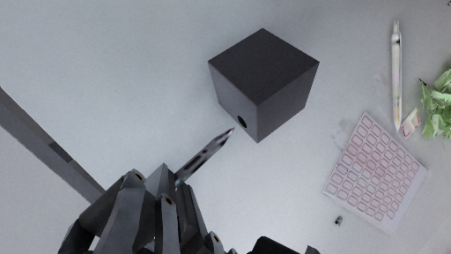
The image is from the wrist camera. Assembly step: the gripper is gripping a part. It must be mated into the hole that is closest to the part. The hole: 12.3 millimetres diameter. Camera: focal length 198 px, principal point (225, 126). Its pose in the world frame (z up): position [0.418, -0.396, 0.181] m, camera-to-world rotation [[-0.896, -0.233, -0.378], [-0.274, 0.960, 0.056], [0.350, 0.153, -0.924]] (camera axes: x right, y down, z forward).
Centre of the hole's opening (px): (242, 121)
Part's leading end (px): (235, 127)
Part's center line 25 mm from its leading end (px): (212, 147)
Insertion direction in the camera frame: [0.80, -0.56, 0.21]
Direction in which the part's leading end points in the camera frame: [0.75, -0.67, 0.03]
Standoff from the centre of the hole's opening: 7.3 mm
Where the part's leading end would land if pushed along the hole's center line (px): (242, 122)
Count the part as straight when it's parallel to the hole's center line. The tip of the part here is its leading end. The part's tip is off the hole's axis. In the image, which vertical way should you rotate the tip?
Down
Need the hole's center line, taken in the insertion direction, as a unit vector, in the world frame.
[-0.66, -0.75, 0.00]
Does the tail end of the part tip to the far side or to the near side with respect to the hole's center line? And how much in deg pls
Far side, 10.7°
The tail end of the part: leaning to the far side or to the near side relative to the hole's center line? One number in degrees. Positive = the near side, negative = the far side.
-10.7
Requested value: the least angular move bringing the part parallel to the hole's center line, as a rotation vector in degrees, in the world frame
[6, -5, -10]
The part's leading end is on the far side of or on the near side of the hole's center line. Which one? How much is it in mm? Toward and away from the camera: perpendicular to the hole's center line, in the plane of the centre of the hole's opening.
Unclear from this view: probably between 8.0 mm to the near side and 5.0 mm to the far side. I'd look again from closer, or from another side.
